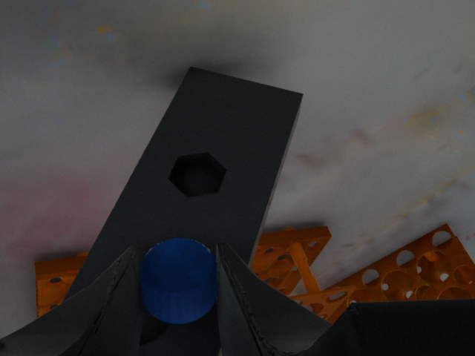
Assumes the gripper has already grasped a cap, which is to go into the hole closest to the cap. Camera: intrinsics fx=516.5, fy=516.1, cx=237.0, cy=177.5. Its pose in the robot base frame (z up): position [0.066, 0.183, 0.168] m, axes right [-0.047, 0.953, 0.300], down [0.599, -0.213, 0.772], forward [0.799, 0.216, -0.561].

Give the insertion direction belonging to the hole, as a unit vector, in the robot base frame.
[1.00, 0.00, 0.00]
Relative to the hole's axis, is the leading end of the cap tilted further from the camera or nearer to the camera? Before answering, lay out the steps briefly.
If it were straight, the cap would be seen about 25° from end-on
It's seen about 36° from end-on
Its tail end leans 36 - 25 = 11° further from the camera, so its leading end points nearer to the camera
Final answer: nearer
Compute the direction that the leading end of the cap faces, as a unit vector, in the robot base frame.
[0.98, -0.04, 0.18]
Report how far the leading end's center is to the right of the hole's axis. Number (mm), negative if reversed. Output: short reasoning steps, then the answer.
Leading end at (180, 291), hole at (137, 309)
Gap along the axis ≈ 22.9 mm
Pushed straight in, it lands at (183, 321)
Its miss has a component of 43.0 px to the right
Scale that way ≈ 3.14 px/mm
Offset = 43.0 / 3.14 = 13.7 mm
Final answer: 13.7
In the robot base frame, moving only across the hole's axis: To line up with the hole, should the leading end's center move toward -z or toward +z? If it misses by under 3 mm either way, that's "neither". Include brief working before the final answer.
Move to the right ≈ -13.7 mm, along [0.00, 1.00, 0.04]
Move further from the camera ≈ 7.4 mm, along [0.00, 0.04, -1.00]
z: -13.7 × 0.04 + 7.4 × -1.0 = -7.9 mm
Final answer: -z
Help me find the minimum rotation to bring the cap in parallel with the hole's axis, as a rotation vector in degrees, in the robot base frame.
[0, 11, 2]
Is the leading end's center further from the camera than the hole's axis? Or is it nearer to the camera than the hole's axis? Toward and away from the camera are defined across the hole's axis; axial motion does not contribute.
nearer
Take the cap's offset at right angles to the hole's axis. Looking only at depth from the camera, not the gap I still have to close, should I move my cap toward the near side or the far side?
Toward the far side.
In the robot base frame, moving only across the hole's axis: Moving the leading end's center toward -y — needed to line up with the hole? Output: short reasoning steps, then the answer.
Move to the right ≈ -13.7 mm, along [0.00, 1.00, 0.04]
Move further from the camera ≈ 7.4 mm, along [0.00, 0.04, -1.00]
y: -13.7 × 1.0 + 7.4 × 0.04 = -13.4 mm
Final answer: yes
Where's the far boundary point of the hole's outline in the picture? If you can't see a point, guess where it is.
(132, 277)
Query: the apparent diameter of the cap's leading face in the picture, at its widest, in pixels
75 px
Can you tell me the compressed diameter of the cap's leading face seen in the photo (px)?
61 px
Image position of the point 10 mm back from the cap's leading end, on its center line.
(178, 269)
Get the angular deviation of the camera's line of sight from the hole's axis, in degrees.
24 degrees
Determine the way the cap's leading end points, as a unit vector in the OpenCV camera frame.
[-0.03, 0.74, 0.67]
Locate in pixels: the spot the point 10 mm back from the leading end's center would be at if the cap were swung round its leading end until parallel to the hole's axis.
(178, 275)
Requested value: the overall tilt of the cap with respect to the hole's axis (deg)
11 degrees
